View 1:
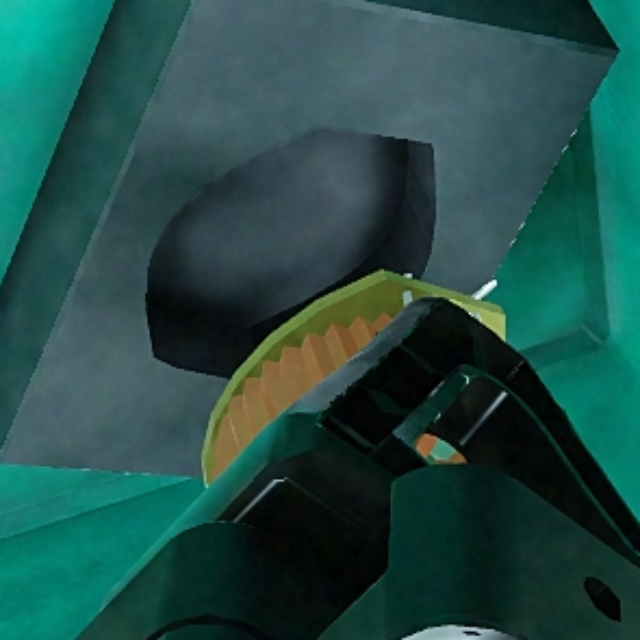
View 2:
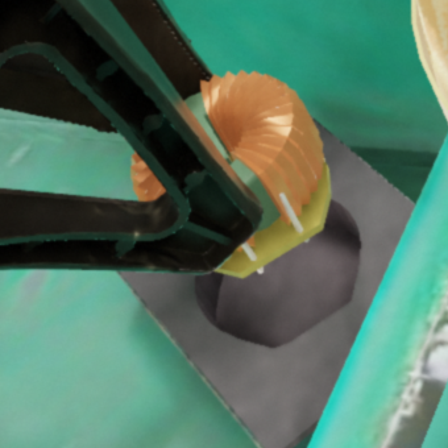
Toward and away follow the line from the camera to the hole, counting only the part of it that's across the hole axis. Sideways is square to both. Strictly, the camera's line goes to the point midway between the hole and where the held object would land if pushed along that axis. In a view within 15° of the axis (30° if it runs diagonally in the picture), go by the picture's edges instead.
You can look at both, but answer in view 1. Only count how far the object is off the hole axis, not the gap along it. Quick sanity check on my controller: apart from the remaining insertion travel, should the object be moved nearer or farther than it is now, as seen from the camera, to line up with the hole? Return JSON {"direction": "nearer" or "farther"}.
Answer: {"direction": "nearer"}
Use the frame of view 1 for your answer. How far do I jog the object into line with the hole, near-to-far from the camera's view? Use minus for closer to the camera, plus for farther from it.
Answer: -2.2 mm
